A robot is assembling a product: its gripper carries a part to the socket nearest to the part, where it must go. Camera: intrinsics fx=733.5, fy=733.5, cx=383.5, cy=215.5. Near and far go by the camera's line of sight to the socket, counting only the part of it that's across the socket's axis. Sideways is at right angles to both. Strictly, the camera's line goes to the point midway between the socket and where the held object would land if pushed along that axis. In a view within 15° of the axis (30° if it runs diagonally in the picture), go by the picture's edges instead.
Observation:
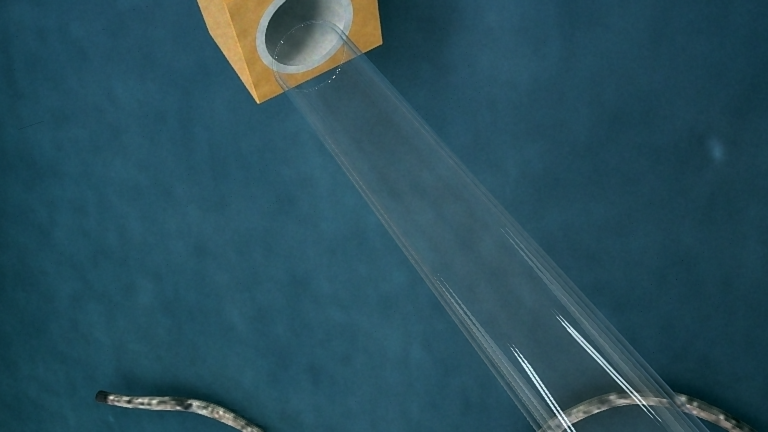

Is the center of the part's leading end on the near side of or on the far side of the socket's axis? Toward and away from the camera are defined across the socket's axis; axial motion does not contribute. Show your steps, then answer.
Leading end at (309, 56), socket at (305, 28)
Gap along the axis ≈ 5.5 mm
Pushed straight in, it lands at (299, 43)
Its miss has a component of 7.0 px to the far side
Scale that way ≈ 3.1 px/mm
Offset = 7.0 / 3.1 = 2.3 mm
Answer: far side

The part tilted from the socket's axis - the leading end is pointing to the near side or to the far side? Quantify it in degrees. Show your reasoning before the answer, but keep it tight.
If it were straight, the part would be seen about 46° from end-on
It's seen about 40° from end-on
Its back end leans 46 - 40 = 6° to the near side, so its leading end points to the far side
Answer: far side, 6 deg
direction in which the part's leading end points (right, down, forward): [-0.48, -0.64, 0.60]
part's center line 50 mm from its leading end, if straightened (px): (423, 202)
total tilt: 6 deg
